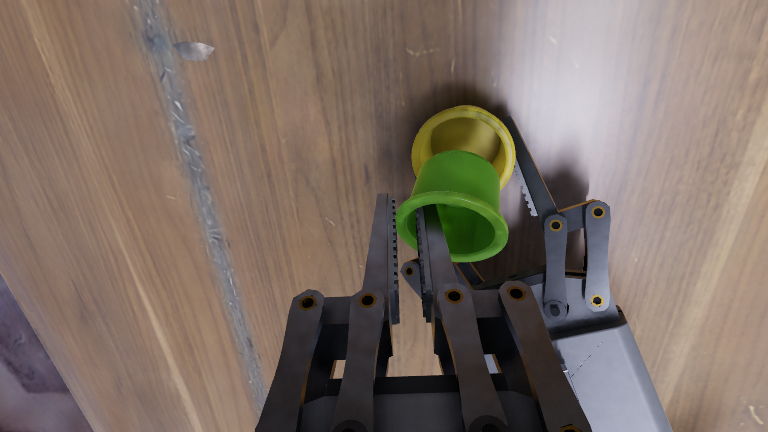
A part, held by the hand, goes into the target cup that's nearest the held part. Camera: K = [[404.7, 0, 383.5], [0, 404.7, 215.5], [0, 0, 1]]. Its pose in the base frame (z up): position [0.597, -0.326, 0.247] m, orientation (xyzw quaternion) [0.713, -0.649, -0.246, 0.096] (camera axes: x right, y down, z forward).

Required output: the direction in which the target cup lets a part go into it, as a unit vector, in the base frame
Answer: [0.00, 0.00, -1.00]

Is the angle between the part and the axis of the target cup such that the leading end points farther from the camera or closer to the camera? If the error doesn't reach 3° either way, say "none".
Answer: closer

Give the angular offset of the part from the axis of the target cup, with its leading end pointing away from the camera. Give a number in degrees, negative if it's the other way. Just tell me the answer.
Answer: -26

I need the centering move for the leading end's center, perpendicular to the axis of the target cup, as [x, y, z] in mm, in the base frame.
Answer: [1.8, 0.2, 0.0]

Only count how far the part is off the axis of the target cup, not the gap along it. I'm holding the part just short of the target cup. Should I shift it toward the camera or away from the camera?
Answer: I should shift it toward the camera.

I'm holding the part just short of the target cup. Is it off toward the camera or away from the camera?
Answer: It's off away from the camera.

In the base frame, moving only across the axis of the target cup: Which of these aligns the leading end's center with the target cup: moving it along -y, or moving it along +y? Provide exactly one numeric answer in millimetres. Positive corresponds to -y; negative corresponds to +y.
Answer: 0

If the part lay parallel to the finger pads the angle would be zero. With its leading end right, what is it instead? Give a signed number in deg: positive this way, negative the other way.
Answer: +14

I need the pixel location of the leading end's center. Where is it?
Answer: (459,176)

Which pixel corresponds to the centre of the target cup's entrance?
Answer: (461,159)

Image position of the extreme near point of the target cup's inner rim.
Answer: (469,117)

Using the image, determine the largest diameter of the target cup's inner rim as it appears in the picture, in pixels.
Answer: 86

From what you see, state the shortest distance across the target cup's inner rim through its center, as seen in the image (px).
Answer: 80

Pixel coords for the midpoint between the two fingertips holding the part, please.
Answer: (405,216)

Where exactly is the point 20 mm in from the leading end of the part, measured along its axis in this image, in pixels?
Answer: (453,208)

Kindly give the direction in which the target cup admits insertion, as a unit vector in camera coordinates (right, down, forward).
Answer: [0.23, -0.46, 0.86]

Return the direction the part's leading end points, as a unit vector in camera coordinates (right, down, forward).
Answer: [0.24, -0.79, 0.57]

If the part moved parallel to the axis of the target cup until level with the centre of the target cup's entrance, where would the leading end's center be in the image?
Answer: (461,162)

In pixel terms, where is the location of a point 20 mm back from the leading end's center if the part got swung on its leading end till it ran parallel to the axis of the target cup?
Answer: (456,193)
